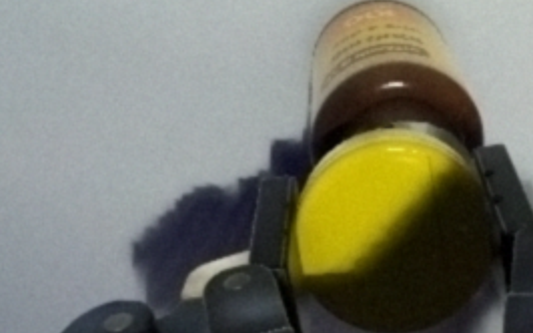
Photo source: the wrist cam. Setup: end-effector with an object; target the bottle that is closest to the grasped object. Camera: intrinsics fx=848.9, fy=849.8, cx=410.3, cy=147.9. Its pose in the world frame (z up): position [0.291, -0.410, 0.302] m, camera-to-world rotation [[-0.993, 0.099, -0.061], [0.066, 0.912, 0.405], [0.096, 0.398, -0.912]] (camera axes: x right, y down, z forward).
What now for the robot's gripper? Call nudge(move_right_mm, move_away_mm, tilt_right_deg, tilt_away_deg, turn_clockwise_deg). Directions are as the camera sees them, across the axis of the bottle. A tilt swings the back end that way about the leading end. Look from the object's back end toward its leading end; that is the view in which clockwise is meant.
nudge(4.6, 11.6, 0, 12, 0)

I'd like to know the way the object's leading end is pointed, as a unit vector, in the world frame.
[-0.03, 0.20, -0.98]

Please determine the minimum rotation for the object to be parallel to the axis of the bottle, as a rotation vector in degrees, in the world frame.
[-12, -2, 0]

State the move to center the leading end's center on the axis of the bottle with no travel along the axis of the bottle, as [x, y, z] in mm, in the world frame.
[-5.7, 11.1, 0.0]

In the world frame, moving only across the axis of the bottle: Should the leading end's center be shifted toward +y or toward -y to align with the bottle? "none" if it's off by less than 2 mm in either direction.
+y
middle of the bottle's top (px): (406, 188)
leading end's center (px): (392, 220)
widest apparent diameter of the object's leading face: 187 px
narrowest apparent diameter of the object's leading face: 178 px
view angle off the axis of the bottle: 27 degrees
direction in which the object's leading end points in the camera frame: [-0.05, -0.21, 0.98]
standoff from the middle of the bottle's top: 36.5 mm
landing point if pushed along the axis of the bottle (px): (381, 151)
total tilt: 12 degrees
